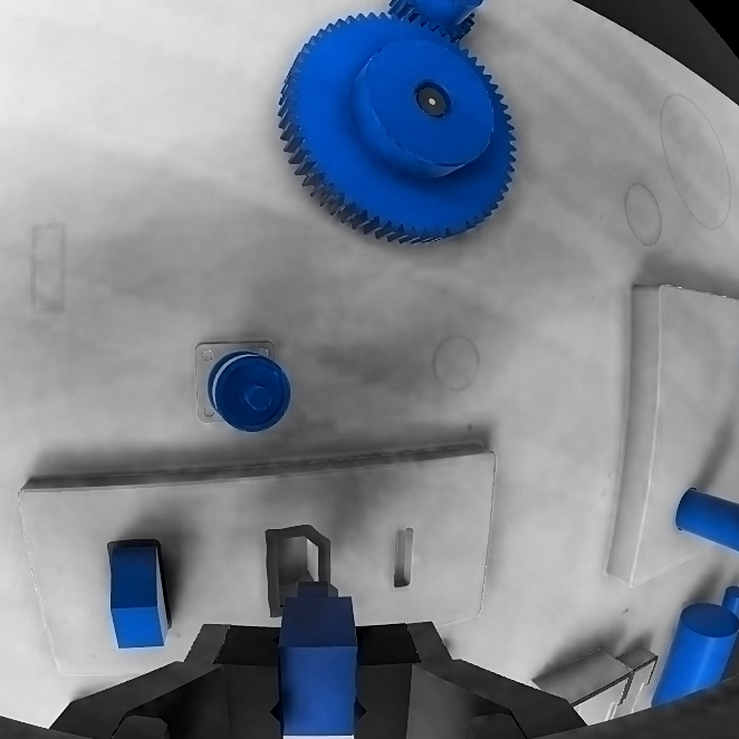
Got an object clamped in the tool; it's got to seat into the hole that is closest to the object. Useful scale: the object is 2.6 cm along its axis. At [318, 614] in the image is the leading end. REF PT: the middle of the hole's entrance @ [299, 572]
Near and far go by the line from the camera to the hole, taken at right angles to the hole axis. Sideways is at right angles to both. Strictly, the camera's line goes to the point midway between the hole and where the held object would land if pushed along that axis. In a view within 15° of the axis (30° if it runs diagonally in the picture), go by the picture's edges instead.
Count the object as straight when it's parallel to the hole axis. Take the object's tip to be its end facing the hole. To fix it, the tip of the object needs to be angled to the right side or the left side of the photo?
It needs to be angled to the left side.
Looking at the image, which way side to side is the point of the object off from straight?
Right
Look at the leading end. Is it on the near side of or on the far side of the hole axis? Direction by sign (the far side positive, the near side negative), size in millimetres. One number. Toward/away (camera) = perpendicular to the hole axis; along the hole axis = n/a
2.3
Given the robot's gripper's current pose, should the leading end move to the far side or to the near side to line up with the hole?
near side
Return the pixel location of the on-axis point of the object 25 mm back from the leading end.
[318, 691]
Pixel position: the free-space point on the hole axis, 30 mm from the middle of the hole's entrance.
[339, 642]
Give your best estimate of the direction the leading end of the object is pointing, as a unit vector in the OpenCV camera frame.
[0.02, -0.13, 0.99]
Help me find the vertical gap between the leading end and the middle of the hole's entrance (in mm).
15.8 mm
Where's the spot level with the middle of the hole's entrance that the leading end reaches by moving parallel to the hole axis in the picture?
[299, 581]
